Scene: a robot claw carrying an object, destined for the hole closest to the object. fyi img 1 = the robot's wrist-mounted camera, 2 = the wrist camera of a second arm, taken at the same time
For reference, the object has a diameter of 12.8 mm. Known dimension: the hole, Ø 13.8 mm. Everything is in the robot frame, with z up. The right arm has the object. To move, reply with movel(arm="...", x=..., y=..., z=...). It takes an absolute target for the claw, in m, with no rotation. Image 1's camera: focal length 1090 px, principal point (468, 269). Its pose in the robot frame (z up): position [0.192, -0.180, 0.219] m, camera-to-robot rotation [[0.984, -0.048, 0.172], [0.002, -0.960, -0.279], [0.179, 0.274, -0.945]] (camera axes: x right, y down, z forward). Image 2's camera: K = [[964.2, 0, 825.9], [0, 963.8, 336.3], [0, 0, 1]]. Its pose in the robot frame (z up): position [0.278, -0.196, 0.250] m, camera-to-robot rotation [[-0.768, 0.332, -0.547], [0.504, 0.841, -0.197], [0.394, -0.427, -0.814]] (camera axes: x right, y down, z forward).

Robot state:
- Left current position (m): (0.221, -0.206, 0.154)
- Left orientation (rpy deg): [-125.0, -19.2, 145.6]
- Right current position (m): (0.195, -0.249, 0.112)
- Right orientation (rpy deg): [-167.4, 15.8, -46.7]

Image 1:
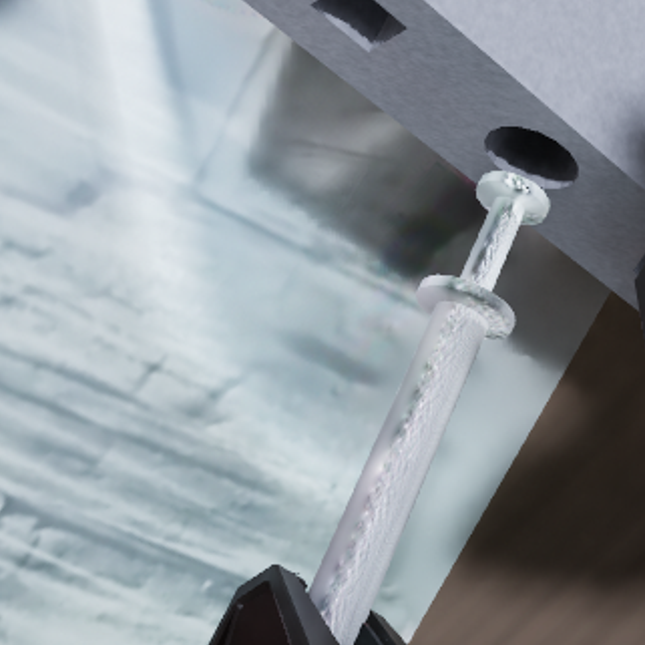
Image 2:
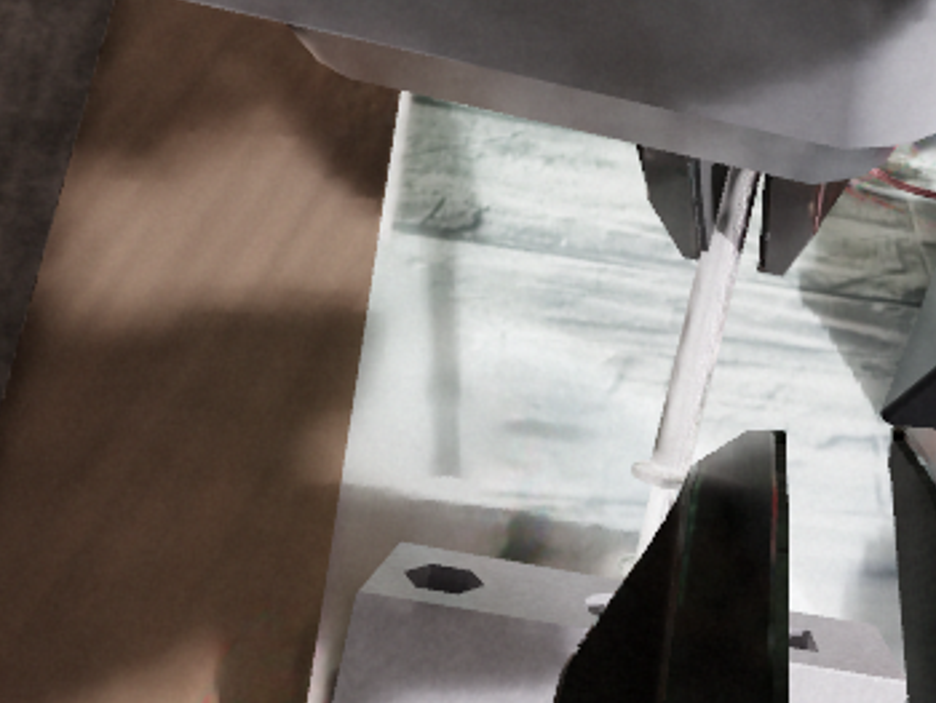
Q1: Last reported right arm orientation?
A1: [-167.4, 15.8, -46.7]

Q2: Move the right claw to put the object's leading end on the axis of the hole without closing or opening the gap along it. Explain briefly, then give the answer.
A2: Now at (0.195, -0.249, 0.112)
Move by (0.000, -0.002, -0.003)
x: 0.195 + 0.000 = 0.195
y: -0.249 - 0.002 = -0.251
z: 0.112 - 0.003 = 0.109
Answer: movel(arm="right", x=0.195, y=-0.251, z=0.109)
